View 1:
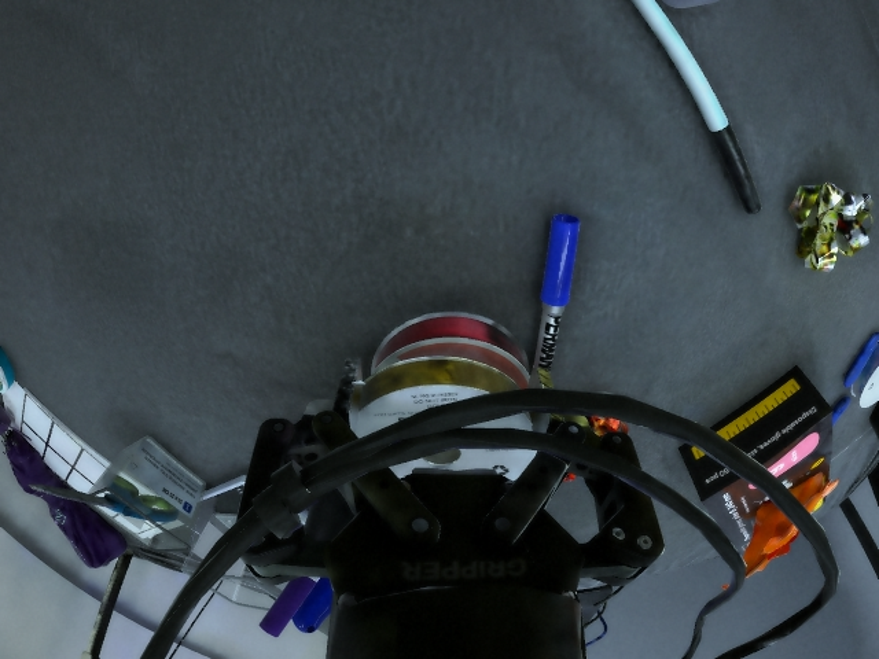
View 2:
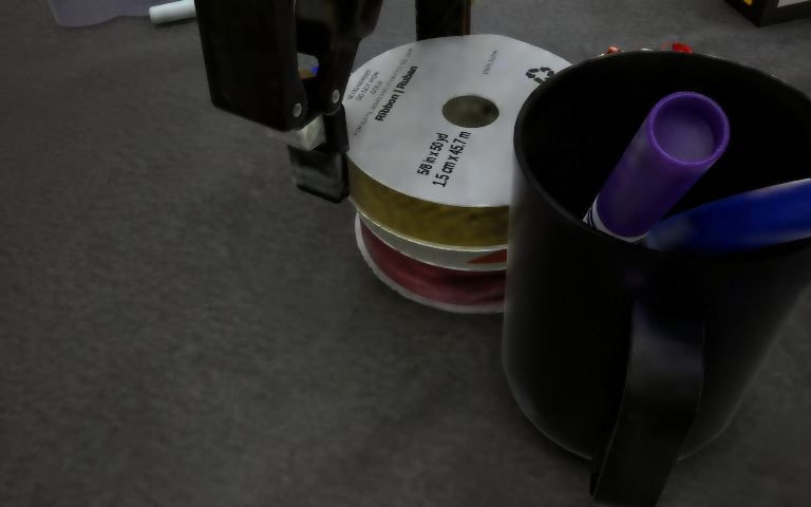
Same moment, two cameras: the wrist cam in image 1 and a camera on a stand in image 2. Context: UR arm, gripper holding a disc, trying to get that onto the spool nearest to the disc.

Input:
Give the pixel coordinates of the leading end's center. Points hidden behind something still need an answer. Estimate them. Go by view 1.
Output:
[439, 423]

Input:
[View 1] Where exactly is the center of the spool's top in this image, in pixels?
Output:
[449, 408]

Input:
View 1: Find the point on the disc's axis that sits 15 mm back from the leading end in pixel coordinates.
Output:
[439, 445]

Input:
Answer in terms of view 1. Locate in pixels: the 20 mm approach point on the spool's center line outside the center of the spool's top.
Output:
[449, 435]

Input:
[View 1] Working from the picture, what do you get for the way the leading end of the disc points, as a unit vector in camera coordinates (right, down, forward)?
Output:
[0.01, -0.59, 0.80]

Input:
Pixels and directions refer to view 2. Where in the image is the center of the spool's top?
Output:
[474, 175]

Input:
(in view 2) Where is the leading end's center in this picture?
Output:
[466, 156]

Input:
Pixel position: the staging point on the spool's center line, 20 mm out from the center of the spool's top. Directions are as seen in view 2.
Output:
[476, 134]

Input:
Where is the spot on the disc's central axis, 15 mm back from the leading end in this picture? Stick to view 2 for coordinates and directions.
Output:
[469, 124]

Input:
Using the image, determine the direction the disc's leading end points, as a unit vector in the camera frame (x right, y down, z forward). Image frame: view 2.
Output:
[0.00, 0.68, 0.73]

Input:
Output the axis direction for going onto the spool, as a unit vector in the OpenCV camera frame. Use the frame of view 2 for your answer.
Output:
[0.04, 0.68, 0.73]

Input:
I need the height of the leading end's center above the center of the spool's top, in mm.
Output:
13.2

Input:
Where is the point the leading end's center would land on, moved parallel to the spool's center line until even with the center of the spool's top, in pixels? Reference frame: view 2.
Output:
[466, 182]

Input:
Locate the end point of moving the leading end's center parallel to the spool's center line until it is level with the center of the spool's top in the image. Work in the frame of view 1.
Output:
[440, 406]

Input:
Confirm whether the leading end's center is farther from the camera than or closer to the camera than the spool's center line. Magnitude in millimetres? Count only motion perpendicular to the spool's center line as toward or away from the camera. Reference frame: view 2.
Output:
4.6 mm closer

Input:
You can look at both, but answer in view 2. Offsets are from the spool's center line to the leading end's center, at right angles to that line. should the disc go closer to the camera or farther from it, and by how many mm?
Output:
farther from the camera, 4.6 mm

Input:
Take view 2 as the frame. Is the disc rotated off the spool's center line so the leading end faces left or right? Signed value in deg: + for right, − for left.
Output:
-2

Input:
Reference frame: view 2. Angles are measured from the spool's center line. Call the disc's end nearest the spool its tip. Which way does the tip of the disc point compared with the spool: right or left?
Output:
Left

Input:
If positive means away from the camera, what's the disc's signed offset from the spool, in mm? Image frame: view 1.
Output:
-1.3 mm
